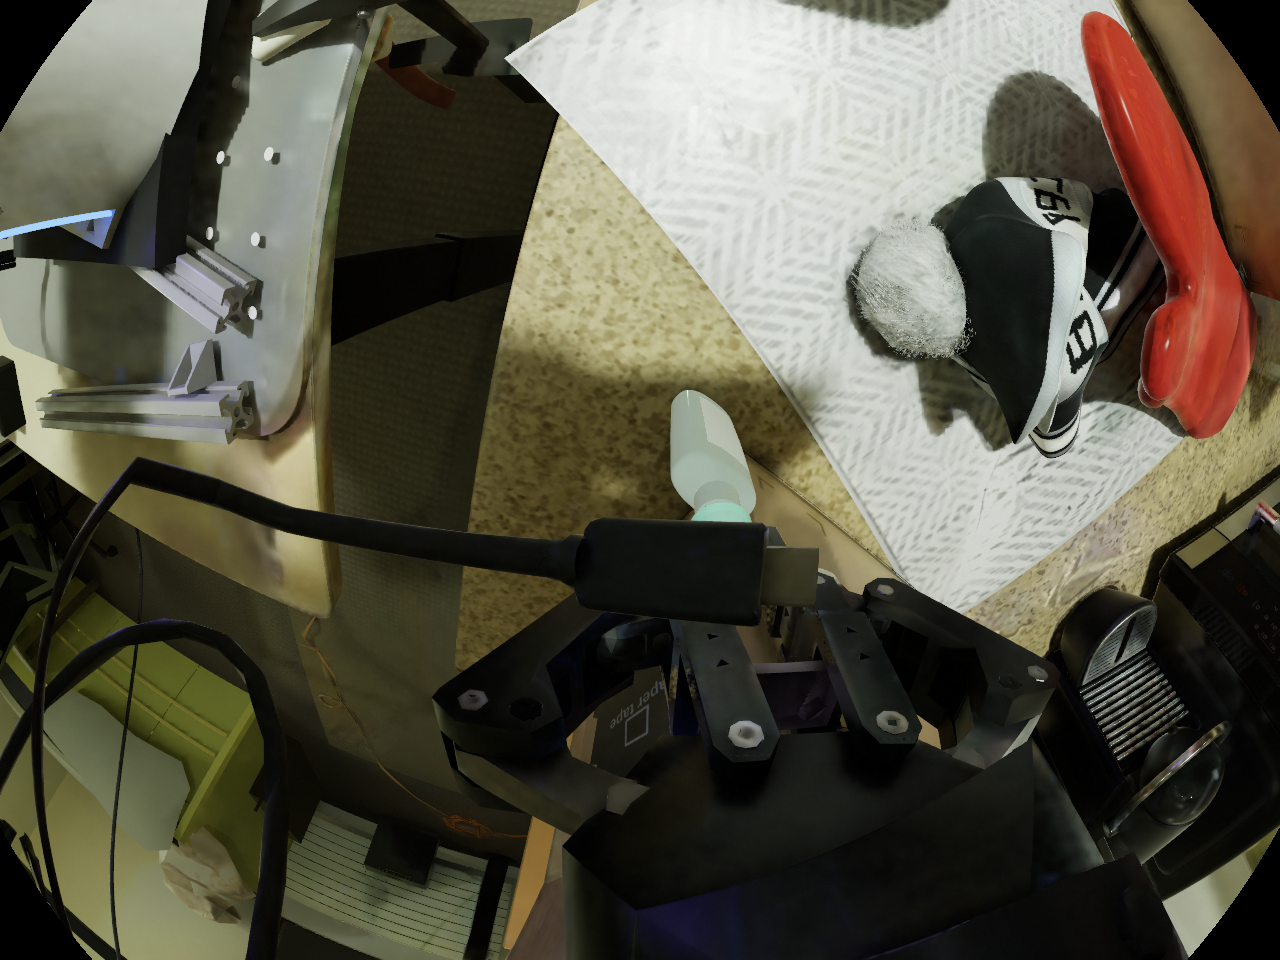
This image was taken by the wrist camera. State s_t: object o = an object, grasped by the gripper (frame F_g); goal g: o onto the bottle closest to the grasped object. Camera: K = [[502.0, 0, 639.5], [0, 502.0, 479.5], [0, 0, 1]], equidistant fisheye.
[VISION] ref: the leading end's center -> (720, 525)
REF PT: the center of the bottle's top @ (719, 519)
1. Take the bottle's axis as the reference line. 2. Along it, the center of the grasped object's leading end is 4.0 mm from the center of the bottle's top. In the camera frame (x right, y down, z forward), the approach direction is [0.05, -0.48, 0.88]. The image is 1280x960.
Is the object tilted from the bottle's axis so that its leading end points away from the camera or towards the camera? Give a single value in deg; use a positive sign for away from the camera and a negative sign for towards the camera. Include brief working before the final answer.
If it were straight, the object would be seen about 34° from end-on
It's seen about 43° from end-on
Its tail end leans 43 - 34 = 9° away from the camera, so its leading end points towards the camera
Answer: -9
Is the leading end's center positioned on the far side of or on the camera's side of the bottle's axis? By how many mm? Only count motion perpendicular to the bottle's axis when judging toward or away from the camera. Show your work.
Leading end at (720, 525), bottle at (719, 519)
Gap along the axis ≈ 4.0 mm
Pushed straight on, it lands at (719, 519)
Its miss has a component of 0.5 px away from the camera
Scale that way ≈ 2.28 px/mm
Offset = 0.5 / 2.28 = 0.2 mm
Answer: 0.2 mm to the far side
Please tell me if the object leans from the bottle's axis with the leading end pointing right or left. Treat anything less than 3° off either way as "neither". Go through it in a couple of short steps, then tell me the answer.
Leading end at (720, 525)
10 mm back along its center line: (723, 545)
If it were straight, that would be at (722, 542)
The difference has a component of 0.3 px right
At about 2.92 px/mm, that's 0.3 / 2.92 = 0.1 mm
Its tail end leans asin(0.1 / 10) = 1° that way, so its leading end points left
Answer: neither
